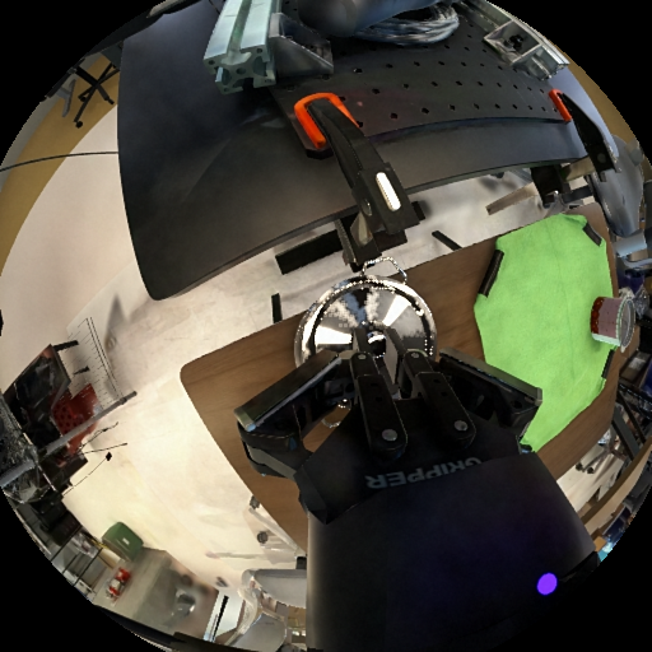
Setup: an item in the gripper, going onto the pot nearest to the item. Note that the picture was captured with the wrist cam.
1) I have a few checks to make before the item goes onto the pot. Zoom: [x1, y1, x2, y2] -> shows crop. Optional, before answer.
[270, 210, 510, 450]
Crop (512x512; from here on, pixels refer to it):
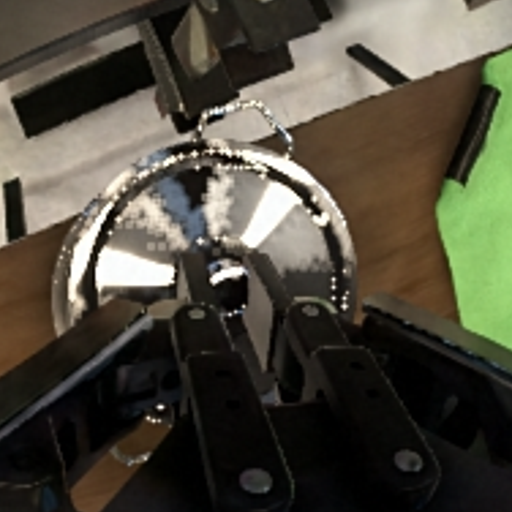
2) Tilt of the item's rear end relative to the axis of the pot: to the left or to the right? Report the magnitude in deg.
0°
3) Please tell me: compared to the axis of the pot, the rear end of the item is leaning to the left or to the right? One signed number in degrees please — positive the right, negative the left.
0
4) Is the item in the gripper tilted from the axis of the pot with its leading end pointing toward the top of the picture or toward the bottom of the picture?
down
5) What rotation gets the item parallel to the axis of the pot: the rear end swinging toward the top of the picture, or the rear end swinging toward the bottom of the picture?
down
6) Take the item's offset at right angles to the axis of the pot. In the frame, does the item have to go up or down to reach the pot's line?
It has to go down in the frame.
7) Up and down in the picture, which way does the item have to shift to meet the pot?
Down
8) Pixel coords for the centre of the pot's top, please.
(192, 301)
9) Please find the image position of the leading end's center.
(219, 286)
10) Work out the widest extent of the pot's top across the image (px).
276
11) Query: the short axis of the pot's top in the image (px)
264
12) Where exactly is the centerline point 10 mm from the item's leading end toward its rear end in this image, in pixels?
(225, 287)
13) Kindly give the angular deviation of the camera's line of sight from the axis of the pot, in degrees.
16
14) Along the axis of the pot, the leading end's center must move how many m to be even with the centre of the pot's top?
Can't tell exactly from this far: roughly 0.0000 to 0.0180 m. A closer look would settle it.
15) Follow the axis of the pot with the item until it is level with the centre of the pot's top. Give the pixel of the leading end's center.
(214, 279)
